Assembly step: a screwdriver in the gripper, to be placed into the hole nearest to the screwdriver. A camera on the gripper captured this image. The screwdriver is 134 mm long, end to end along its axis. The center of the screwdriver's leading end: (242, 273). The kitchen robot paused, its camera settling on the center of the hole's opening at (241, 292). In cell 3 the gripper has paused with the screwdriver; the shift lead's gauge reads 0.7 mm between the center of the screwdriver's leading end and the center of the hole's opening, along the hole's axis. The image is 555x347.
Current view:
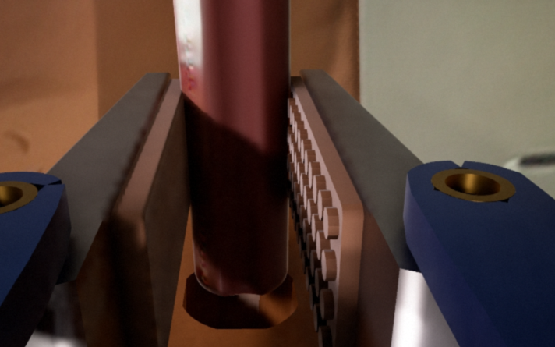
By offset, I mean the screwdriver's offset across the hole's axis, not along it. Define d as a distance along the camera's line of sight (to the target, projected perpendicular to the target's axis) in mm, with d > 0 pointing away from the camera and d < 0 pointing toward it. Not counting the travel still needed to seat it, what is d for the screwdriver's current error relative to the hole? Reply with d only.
5.4
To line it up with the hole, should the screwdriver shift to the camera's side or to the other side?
the camera's side
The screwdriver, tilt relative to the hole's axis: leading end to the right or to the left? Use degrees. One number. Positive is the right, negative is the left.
4
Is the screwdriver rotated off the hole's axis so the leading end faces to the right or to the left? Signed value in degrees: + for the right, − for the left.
4
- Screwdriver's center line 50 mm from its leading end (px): (233, 7)
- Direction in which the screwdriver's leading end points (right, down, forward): [0.01, 0.92, 0.40]
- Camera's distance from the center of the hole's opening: 10.6 cm
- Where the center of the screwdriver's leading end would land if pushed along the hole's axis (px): (242, 276)
